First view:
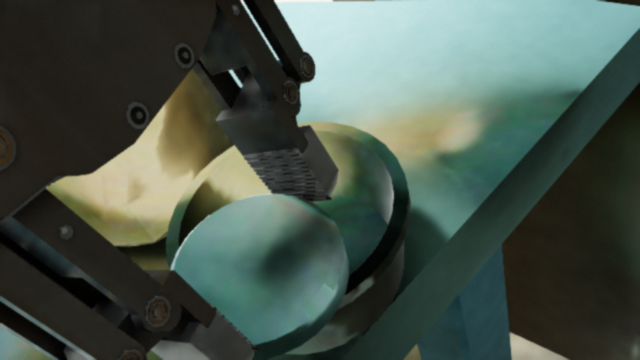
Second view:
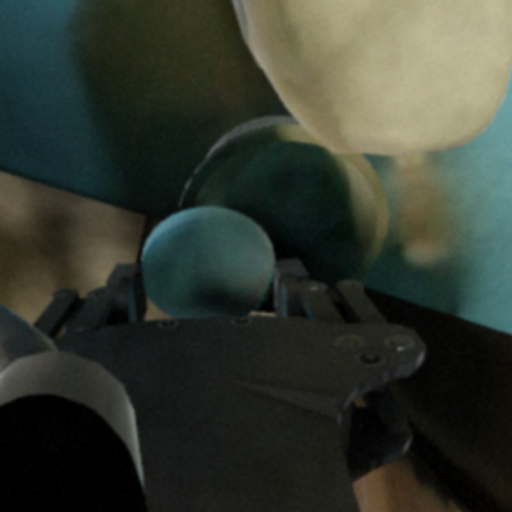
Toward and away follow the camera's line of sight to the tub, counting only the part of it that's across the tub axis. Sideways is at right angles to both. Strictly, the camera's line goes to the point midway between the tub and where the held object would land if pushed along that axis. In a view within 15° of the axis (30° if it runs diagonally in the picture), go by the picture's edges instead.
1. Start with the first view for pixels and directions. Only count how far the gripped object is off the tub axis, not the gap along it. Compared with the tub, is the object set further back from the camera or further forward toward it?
Further forward

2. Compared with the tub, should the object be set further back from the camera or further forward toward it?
Further back

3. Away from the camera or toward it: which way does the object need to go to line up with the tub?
away

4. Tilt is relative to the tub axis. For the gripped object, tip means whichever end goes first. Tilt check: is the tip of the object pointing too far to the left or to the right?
left

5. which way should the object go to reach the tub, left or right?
right

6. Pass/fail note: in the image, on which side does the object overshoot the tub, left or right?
Left
